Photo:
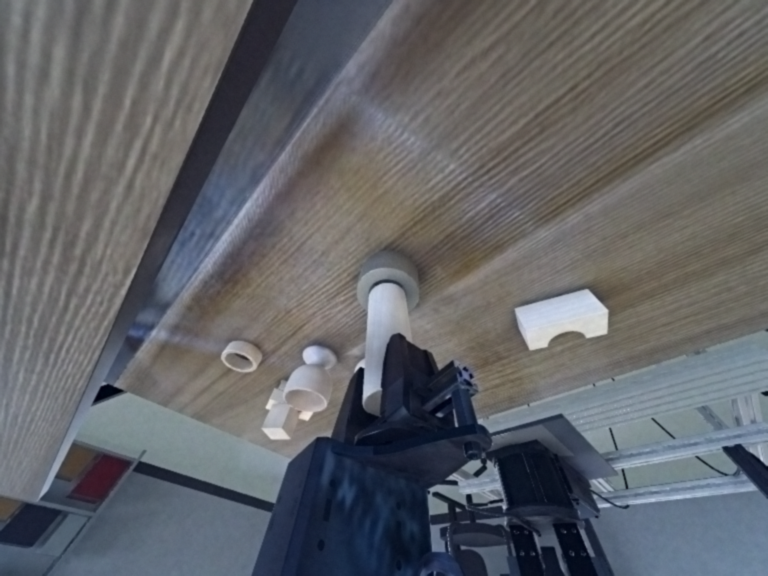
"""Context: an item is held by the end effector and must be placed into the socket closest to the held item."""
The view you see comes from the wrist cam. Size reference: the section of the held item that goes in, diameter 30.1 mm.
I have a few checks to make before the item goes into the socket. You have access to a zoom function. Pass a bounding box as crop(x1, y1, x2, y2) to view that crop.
crop(320, 260, 420, 360)
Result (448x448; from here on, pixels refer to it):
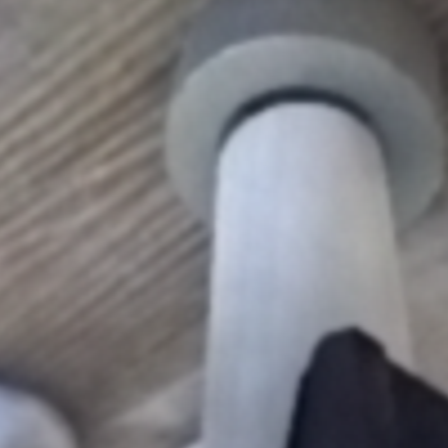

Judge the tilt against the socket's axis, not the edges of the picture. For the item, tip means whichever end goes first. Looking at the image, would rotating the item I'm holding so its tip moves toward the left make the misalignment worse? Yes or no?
Yes

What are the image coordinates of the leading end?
x=300, y=171

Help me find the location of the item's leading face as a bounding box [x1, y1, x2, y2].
[219, 102, 382, 234]

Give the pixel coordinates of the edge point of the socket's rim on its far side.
x=296, y=221

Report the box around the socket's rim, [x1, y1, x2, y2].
[217, 86, 388, 222]

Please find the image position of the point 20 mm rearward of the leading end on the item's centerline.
x=304, y=242

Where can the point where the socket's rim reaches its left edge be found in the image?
x=216, y=149

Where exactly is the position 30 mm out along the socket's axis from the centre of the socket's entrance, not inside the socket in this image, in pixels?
x=291, y=269

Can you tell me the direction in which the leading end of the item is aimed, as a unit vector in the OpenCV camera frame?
[-0.02, -0.56, 0.83]

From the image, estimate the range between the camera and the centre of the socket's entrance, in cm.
20.5 cm

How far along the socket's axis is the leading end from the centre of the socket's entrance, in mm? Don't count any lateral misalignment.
4 mm

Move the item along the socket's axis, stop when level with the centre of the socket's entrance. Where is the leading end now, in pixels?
x=302, y=157
